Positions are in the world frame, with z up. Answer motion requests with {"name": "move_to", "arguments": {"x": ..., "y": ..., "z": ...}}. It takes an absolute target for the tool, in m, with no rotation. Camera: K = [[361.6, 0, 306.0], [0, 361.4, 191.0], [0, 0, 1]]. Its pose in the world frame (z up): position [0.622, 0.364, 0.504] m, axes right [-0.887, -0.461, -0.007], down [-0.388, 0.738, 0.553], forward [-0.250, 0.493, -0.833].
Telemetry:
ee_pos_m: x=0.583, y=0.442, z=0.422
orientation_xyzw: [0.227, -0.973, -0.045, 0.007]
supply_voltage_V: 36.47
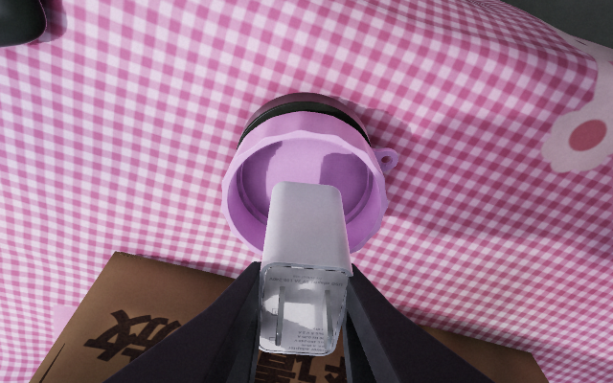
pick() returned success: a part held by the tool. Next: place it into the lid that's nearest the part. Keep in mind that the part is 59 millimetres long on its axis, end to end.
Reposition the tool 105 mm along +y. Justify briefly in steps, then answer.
Now at x=0.583, y=0.442, z=0.422
Move by x=0.000, y=0.105, z=0.000
x: 0.583 + 0.000 = 0.583
y: 0.442 + 0.105 = 0.547
z: 0.422 + 0.000 = 0.422
So: {"name": "move_to", "arguments": {"x": 0.583, "y": 0.547, "z": 0.422}}
